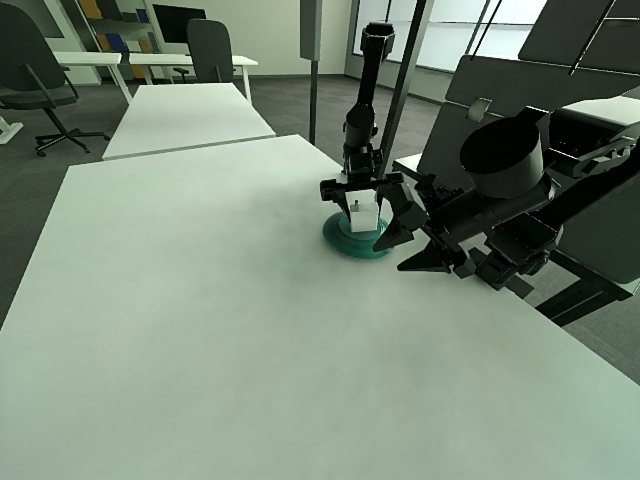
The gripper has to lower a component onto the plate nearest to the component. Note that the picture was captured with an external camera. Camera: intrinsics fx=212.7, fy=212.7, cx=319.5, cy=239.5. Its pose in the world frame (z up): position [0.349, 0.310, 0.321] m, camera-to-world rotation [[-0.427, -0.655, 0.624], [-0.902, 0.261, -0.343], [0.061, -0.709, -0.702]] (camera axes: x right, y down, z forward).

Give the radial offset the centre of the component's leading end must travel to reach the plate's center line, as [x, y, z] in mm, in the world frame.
[17.9, -2.3, 0.0]
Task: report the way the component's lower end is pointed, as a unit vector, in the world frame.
[-0.02, -0.19, -0.98]
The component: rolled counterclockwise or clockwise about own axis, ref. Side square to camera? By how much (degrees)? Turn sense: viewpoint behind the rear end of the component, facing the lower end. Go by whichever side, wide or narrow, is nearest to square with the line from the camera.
Counterclockwise, 10.4 degrees
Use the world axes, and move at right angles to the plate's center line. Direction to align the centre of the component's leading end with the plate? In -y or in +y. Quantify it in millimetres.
Unclear from this view: probably between 10.0 mm -y and 2.0 mm +y. I'd look again from closer, or from another side.
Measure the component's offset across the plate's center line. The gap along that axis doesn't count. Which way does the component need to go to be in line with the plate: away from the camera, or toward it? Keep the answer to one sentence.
It needs to go away from the camera.
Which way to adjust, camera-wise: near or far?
Far.
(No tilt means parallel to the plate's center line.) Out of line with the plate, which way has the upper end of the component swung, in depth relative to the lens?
Toward the lens
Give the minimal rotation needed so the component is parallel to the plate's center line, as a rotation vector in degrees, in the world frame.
[11, -1, 0]
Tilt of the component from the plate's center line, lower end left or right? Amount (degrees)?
Right, 8.7 degrees
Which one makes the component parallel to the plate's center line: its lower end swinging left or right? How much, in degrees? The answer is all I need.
Left, 8.7 degrees
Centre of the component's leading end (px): (363, 227)
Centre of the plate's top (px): (359, 225)
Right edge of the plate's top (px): (382, 231)
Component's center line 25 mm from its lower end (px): (363, 219)
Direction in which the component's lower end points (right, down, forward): [0.12, 0.66, 0.74]
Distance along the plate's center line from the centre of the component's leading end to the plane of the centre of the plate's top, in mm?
Can't tell exactly at this size: roughly 2 to 56 mm. A closer look would settle it.
